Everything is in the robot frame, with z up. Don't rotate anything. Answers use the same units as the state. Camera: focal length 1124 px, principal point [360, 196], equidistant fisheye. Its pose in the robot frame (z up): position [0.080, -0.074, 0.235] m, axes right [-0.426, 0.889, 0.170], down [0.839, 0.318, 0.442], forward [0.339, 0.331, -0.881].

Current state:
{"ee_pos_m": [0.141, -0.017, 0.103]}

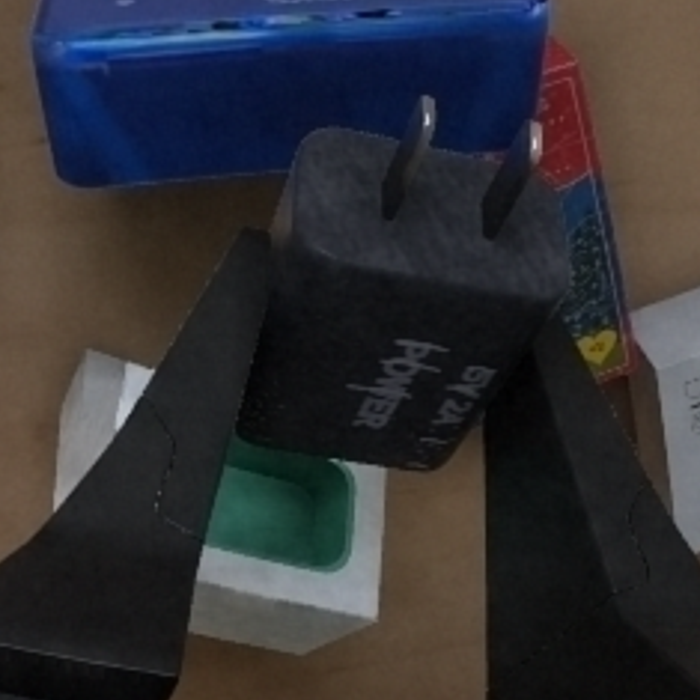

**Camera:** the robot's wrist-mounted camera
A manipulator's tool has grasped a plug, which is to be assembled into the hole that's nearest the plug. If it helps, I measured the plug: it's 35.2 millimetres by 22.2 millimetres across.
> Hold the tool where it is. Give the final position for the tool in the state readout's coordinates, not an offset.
[0.141, -0.017, 0.103]

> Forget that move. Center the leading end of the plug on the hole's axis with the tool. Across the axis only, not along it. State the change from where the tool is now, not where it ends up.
[-0.002, 0.010, -0.004]
